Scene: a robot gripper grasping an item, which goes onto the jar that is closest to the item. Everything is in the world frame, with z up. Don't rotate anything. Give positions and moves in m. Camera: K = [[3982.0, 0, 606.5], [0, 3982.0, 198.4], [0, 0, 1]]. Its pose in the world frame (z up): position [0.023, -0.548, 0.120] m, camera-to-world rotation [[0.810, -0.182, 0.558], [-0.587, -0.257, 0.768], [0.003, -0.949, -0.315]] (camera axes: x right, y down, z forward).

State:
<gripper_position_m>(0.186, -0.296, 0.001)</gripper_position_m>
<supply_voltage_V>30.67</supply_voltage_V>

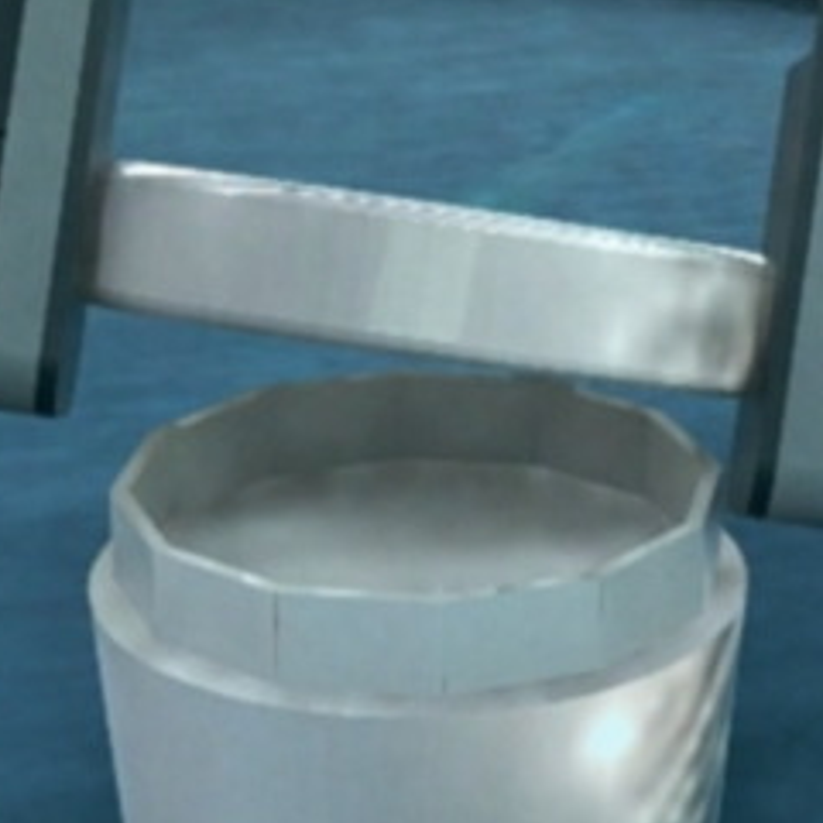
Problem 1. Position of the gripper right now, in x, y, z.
(0.186, -0.296, 0.001)

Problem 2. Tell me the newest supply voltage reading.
30.67 V

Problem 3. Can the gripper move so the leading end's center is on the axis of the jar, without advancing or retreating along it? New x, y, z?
(0.186, -0.296, 0.001)

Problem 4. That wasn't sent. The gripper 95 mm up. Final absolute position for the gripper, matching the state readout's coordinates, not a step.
(0.186, -0.296, 0.096)
